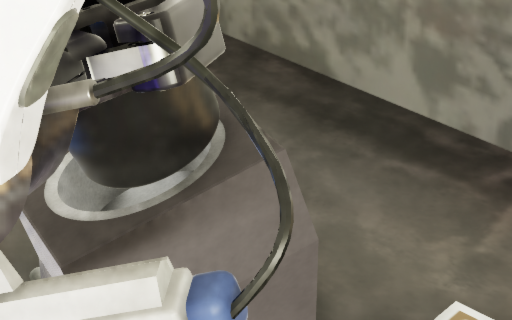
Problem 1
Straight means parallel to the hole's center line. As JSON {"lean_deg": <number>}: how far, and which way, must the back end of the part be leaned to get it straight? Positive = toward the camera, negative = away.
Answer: {"lean_deg": -8.2}

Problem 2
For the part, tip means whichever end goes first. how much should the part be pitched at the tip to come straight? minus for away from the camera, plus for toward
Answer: +8.2°

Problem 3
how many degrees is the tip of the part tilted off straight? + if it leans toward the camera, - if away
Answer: -8.2°

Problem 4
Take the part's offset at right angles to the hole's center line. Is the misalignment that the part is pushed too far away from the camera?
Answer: Yes

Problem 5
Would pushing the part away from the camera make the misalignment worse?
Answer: Yes

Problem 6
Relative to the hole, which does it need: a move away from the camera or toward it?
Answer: toward

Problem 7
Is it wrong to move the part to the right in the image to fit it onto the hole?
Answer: Yes

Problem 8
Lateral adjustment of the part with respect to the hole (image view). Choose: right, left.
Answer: Left

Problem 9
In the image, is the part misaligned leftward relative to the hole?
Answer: No

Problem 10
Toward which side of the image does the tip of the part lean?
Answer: Right

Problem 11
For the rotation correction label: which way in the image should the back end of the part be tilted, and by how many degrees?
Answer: Right, 4.1°

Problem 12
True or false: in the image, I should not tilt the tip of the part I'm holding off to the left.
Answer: False
